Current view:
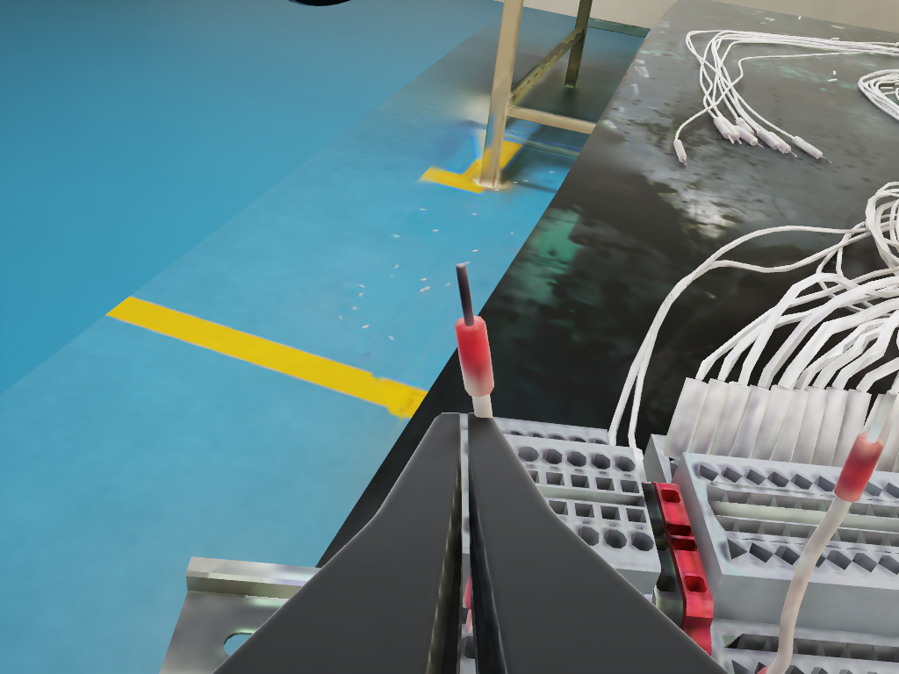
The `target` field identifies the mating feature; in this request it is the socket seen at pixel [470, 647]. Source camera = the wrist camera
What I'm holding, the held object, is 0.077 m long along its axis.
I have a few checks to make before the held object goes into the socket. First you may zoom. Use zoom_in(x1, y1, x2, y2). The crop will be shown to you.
zoom_in(350, 484, 540, 674)
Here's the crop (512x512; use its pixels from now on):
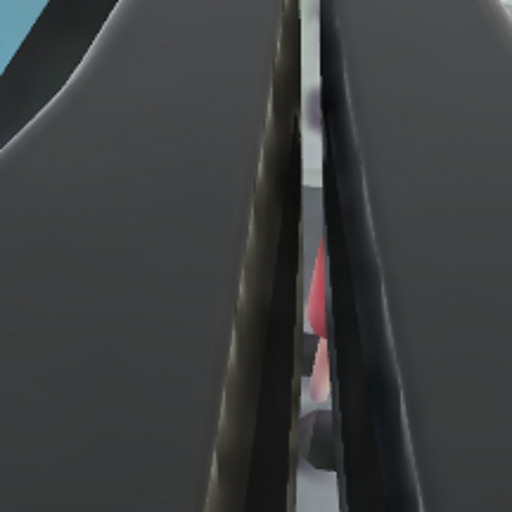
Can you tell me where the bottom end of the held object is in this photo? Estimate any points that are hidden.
[320, 394]
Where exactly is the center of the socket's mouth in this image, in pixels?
[325, 440]
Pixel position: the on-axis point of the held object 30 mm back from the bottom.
[306, 96]
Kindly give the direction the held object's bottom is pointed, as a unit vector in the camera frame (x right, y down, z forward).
[0.04, 0.79, 0.61]
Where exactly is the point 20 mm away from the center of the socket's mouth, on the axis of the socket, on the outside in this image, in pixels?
[366, 234]
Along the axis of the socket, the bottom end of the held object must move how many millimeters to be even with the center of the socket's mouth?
1.5 mm
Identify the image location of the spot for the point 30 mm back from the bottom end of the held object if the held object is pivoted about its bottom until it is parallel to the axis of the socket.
[382, 69]
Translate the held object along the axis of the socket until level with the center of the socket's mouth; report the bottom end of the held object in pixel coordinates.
[317, 408]
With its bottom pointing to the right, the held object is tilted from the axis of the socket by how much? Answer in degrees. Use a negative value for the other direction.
8
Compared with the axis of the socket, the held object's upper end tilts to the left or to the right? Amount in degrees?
Left, 8°
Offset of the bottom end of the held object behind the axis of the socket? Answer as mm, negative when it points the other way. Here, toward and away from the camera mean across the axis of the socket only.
2.2
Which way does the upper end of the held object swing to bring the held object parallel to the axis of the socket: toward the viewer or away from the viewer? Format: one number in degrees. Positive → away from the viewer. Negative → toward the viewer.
6
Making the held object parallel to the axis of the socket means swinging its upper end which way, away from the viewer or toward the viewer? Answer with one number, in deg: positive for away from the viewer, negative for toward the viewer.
6
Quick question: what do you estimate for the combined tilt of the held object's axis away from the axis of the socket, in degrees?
9°
